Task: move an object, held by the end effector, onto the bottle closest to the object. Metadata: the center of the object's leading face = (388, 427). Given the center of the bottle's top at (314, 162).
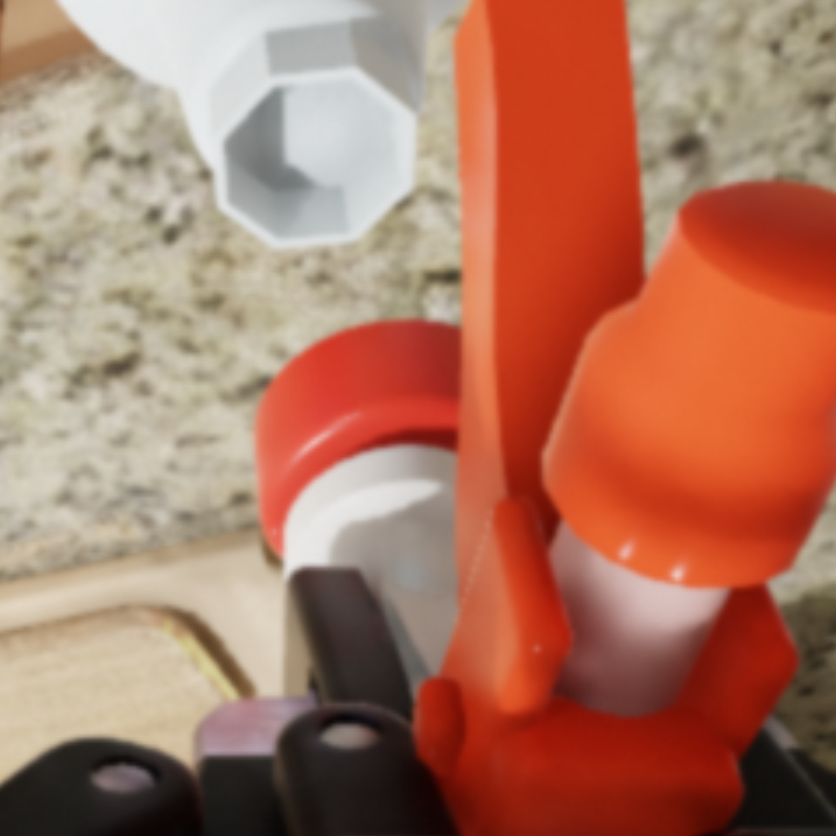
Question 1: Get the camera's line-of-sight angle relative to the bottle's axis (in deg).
33°

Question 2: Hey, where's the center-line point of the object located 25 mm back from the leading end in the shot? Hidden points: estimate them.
(412, 574)

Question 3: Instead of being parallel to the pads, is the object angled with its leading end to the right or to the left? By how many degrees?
Right, 1°

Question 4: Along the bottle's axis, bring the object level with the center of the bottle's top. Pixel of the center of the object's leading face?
(361, 264)

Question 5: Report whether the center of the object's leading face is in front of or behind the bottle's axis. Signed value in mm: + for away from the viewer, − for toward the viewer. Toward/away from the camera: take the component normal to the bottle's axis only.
17.4

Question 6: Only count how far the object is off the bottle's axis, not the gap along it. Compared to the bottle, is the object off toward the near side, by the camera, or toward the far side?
Toward the far side, 17.4 mm.

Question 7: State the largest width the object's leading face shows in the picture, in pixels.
275 px

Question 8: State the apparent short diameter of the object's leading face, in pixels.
199 px
